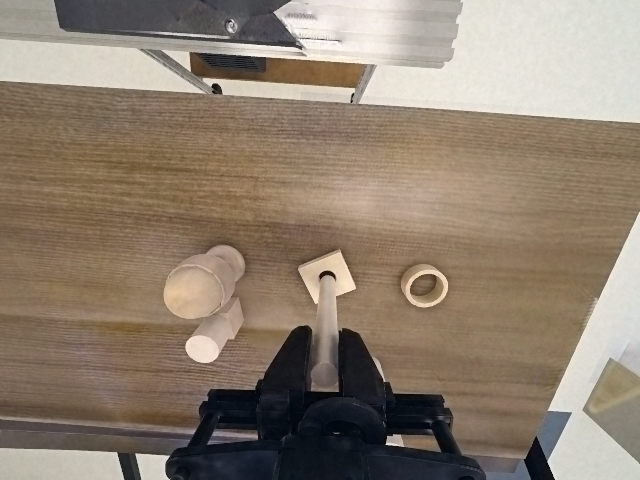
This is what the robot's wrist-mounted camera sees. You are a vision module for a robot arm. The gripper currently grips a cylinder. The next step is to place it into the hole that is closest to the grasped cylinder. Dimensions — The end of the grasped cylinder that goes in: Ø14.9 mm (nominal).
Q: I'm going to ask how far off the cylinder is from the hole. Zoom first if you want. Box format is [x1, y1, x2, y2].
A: [270, 240, 370, 340]
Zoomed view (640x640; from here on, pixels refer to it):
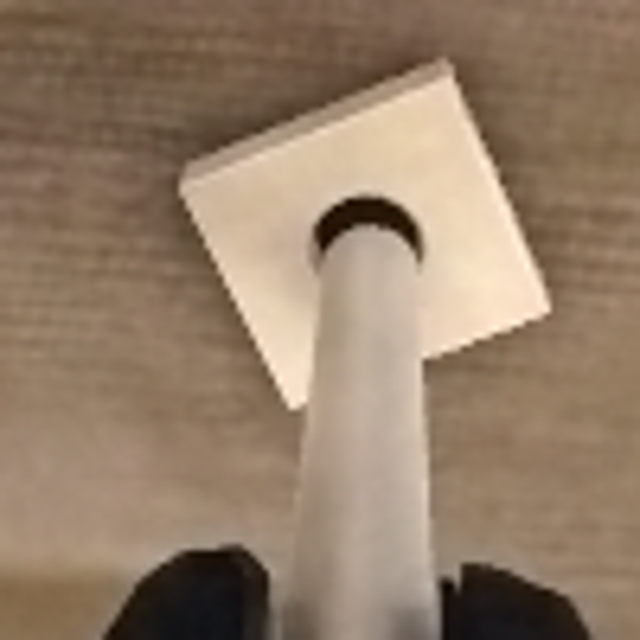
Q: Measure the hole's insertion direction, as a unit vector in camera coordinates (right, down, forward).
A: [0.02, -0.28, 0.96]
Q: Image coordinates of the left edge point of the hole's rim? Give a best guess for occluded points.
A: (310, 248)
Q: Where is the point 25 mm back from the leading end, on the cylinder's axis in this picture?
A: (369, 339)
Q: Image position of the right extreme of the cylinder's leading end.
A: (417, 270)
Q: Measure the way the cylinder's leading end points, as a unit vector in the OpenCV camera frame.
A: [0.03, -0.21, 0.98]
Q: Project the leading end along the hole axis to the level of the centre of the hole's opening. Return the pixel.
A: (369, 268)
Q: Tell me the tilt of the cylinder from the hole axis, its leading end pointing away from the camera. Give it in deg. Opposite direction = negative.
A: 4.6
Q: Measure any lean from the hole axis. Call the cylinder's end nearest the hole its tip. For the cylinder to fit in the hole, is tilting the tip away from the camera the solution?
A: No
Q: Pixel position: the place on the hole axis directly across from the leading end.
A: (366, 250)
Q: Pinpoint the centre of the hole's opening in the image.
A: (366, 247)
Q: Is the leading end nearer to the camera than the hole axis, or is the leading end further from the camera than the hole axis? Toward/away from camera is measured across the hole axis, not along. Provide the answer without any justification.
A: further
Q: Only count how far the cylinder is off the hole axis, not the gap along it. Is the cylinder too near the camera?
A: No
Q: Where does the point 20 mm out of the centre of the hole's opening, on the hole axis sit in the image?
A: (367, 310)
